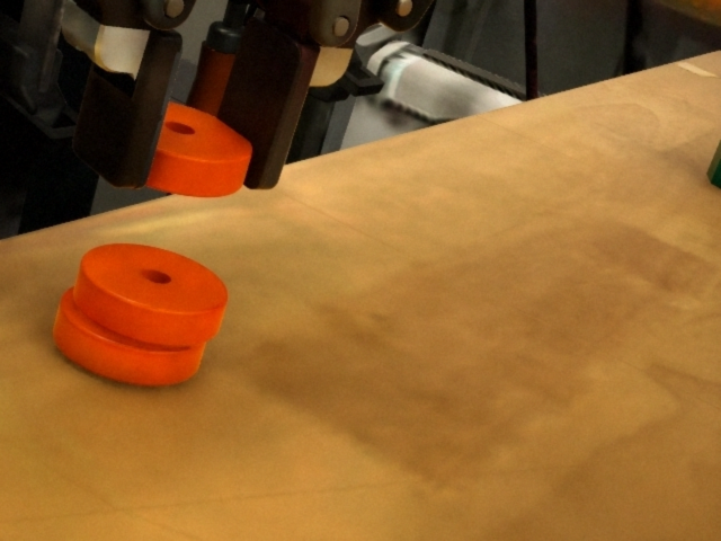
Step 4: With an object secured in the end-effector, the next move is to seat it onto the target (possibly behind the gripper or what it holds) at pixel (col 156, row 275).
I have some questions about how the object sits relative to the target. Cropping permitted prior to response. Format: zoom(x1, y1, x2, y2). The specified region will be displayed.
zoom(0, 60, 290, 350)
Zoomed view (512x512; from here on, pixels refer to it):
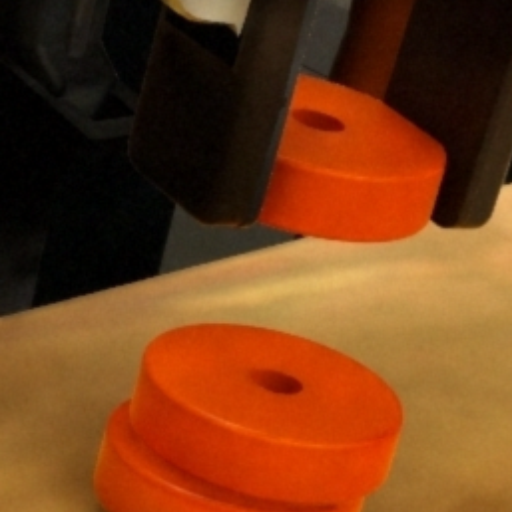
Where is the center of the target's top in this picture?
(276, 380)
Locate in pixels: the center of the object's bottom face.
(296, 187)
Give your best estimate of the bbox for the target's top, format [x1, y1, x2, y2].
[144, 320, 405, 444]
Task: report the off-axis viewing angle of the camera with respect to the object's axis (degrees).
70.0
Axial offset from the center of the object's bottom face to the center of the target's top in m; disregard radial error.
0.0276 m
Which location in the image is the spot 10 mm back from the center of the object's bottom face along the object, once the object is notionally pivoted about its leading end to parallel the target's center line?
(314, 119)
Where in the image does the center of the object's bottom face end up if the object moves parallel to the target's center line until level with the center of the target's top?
(247, 368)
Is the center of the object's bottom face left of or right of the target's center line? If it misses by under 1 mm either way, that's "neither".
left
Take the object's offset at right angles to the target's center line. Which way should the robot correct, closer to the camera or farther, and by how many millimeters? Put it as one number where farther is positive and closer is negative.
-1.6 mm
